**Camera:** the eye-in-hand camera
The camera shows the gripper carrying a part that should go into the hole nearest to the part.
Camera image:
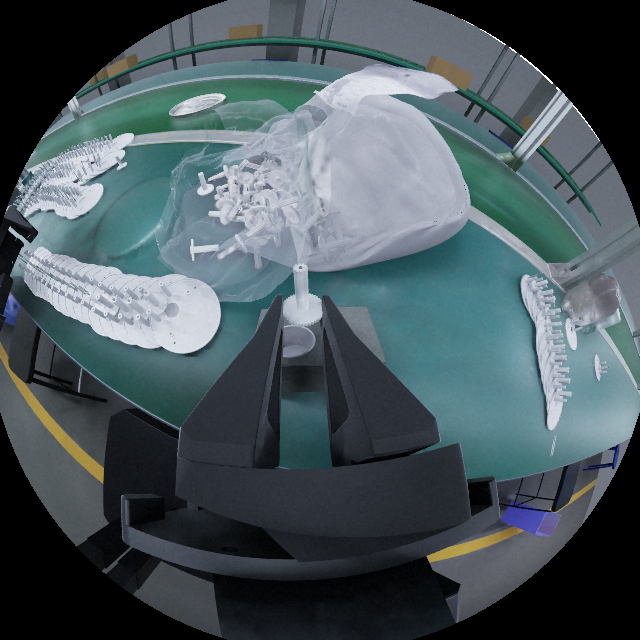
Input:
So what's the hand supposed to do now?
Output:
Tilt the part's rear end 13° further from the camera, pivoting on its leading end. Move the part 7.0 mm to the left and 6.0 mm further from the camera. Then push it straight in.
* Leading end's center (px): (302, 311)
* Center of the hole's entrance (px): (291, 340)
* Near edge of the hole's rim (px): (292, 355)
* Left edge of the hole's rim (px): (269, 341)
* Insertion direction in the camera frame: [-0.01, 0.79, 0.61]
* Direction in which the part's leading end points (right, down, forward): [-0.02, 0.63, 0.78]
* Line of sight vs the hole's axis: 47°
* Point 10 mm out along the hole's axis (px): (290, 326)
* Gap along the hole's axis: 23.8 mm
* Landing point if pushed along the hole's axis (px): (304, 346)
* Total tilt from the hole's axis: 13°
